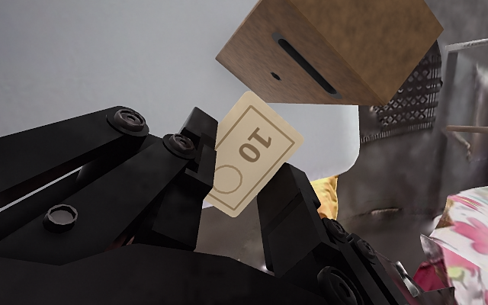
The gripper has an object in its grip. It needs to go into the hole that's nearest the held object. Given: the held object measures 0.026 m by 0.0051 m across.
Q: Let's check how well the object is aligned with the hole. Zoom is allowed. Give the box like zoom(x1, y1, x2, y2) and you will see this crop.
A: zoom(120, 0, 390, 270)
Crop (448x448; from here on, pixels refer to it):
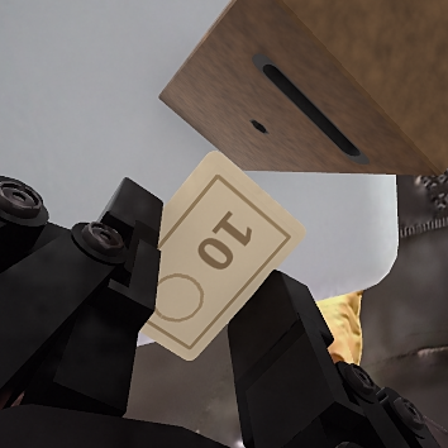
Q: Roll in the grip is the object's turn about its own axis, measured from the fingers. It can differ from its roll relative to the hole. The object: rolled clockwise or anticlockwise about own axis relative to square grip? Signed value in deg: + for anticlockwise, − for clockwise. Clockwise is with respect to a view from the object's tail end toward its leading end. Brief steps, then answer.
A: Across its leading end, its midline runs from (214, 147) to (307, 229)
Square in the fingers, that would run from (214, 146) to (308, 229)
So it's rolled about 1° clockwise
Answer: -1
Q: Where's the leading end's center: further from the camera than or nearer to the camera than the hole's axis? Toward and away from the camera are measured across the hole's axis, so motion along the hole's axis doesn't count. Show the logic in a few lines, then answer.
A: Leading end at (263, 190), hole at (312, 113)
Gap along the axis ≈ 18.5 mm
Pushed straight in, it lands at (321, 113)
Its miss has a component of 4.8 px nearer to the camera
Scale that way ≈ 2.17 px/mm
Offset = 4.8 / 2.17 = 2.2 mm
Answer: Nearer
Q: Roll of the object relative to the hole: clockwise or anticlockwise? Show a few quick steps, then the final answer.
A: Across its leading end, its midline runs from (214, 147) to (307, 229)
Matched to the hole, that would run from (214, 146) to (308, 229)
So it's rolled about 2° clockwise
Answer: Clockwise
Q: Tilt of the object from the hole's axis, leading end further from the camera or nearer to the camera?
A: Nearer
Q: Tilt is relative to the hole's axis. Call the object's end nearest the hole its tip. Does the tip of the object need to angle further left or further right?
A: Further left
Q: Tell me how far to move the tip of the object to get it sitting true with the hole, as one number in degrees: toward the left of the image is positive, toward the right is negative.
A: 4°
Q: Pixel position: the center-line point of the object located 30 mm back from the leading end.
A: (166, 303)
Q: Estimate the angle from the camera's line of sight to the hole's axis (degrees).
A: 67 degrees
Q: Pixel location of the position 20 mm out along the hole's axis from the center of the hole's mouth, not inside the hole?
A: (252, 194)
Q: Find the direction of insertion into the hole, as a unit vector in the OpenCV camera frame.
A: [0.60, -0.80, -0.02]
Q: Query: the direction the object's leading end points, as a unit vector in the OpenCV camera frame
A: [0.64, -0.75, -0.16]
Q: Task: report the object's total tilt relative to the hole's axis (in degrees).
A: 9 degrees
